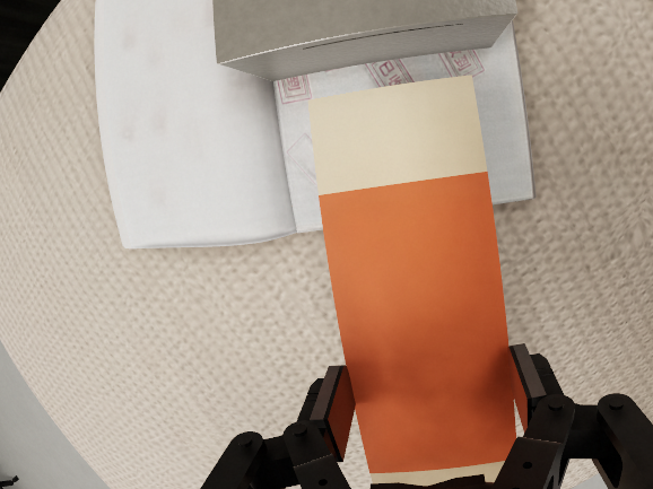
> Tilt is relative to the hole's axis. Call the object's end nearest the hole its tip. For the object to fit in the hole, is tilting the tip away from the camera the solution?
No
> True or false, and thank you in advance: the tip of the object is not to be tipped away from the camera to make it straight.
True
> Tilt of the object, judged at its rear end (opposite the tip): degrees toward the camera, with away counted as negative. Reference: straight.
9.7°
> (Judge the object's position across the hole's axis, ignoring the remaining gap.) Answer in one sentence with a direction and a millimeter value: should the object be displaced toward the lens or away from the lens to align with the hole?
It should be displaced 5 mm away from the lens.
